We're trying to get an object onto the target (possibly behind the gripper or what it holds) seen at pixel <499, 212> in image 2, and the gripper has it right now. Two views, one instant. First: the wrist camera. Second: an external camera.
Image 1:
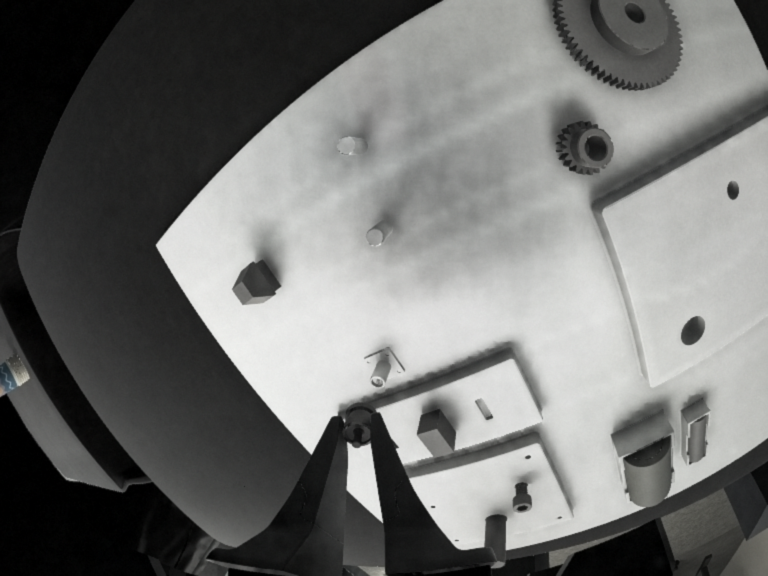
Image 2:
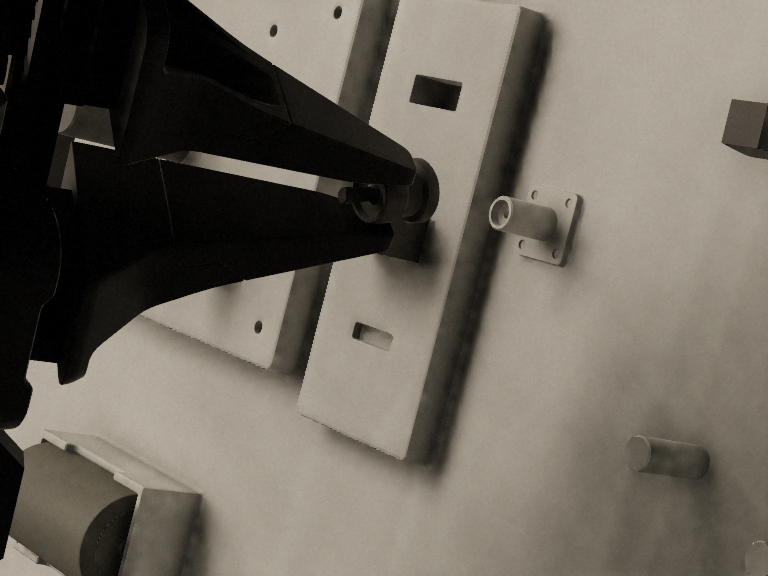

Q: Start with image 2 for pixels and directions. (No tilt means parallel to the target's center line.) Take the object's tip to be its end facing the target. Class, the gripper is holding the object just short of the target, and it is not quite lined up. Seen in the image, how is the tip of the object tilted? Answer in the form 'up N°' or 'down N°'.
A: up 14°
